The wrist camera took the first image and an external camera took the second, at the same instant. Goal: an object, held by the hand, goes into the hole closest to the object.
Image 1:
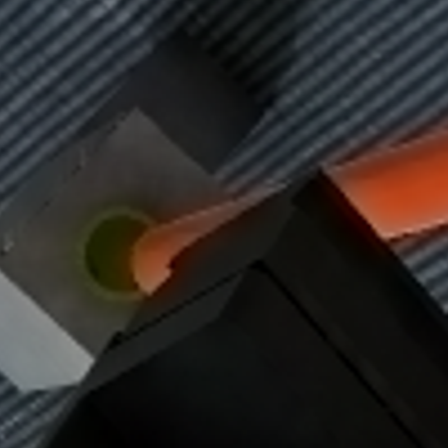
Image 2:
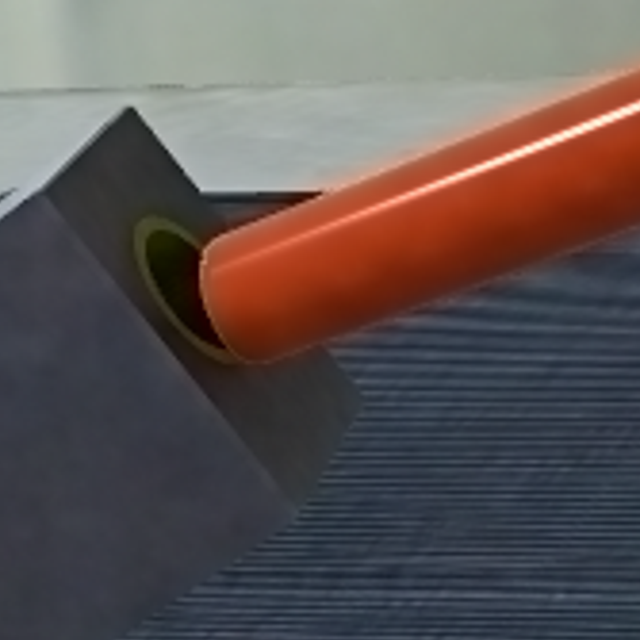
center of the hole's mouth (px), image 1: (122, 254)
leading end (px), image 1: (162, 263)
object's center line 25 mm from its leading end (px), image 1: (262, 232)
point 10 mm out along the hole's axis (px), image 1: (139, 247)
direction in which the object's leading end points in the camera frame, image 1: [-0.45, 0.29, 0.84]
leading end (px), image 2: (238, 301)
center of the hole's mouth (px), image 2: (193, 289)
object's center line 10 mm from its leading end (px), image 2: (373, 250)
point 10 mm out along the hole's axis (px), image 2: (312, 203)
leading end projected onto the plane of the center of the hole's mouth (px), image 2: (195, 332)
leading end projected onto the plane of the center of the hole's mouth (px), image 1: (156, 265)
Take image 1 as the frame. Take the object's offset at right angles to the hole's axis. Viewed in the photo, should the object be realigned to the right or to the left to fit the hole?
Left
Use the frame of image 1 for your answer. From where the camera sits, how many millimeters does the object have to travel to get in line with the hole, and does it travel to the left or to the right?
4.1 mm, to the left
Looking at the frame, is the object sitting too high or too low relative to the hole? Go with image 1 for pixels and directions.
Too low
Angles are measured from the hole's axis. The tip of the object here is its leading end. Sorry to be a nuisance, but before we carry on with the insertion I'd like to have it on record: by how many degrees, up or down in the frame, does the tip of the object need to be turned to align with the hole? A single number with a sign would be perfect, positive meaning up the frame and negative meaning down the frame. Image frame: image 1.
+4°
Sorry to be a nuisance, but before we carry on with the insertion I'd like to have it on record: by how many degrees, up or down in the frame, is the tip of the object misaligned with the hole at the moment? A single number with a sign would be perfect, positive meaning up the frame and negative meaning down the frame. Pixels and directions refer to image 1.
-4°
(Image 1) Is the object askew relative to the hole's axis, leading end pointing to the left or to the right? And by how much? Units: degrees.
13 degrees left
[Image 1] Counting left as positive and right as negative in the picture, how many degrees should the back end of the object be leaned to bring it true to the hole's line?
13°
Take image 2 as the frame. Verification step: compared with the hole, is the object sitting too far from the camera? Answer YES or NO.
NO
